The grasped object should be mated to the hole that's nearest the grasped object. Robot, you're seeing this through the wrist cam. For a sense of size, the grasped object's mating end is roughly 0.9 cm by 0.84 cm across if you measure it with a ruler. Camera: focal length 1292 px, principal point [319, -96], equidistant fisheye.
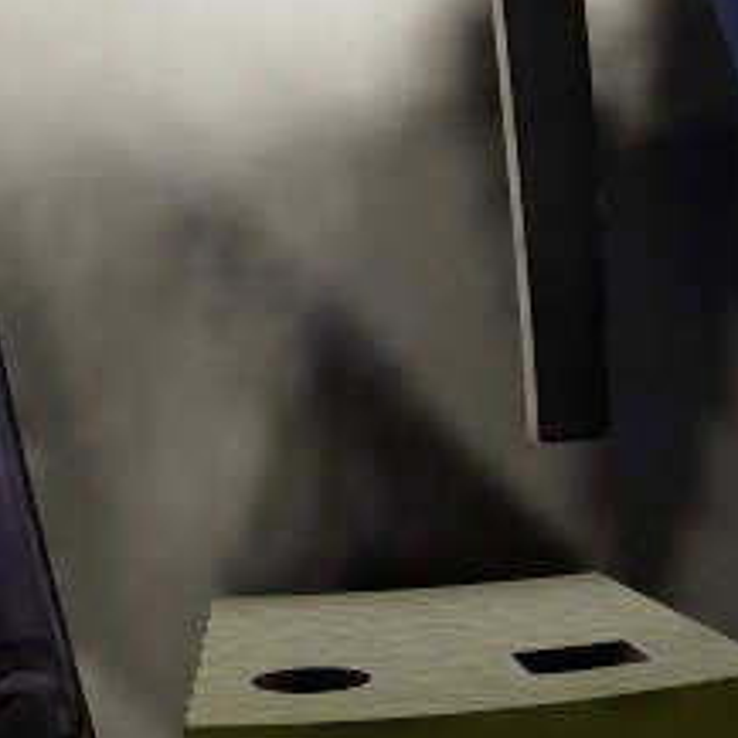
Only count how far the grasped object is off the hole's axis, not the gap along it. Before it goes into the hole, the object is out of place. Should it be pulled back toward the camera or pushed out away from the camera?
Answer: Pulled back

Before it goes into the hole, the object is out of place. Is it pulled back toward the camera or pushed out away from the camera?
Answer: Pushed out

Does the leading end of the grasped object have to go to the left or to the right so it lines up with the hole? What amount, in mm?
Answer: 0.1 mm right

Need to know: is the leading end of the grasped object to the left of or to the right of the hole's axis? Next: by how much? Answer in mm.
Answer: 0.1 mm left

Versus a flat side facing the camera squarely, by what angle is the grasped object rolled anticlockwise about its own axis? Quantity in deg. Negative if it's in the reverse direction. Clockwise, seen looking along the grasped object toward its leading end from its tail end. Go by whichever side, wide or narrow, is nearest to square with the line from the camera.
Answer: +11

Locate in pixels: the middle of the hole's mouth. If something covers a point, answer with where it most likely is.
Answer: [580, 657]

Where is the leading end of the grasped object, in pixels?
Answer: [568, 439]

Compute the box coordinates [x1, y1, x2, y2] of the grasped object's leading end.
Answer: [527, 434, 611, 444]

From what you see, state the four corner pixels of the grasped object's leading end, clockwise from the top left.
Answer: [527, 440], [596, 434], [611, 438], [539, 444]

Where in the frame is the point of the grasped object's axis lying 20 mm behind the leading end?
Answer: [558, 274]

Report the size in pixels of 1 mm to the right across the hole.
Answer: 8.8

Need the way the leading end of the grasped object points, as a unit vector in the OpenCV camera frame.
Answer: [0.04, 0.94, -0.34]

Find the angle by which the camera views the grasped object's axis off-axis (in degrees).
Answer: 86

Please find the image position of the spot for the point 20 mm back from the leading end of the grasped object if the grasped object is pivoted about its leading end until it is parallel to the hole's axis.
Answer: [558, 274]

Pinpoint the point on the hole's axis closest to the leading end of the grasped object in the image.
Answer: [569, 441]

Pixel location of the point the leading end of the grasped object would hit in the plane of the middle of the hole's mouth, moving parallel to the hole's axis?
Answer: [579, 648]
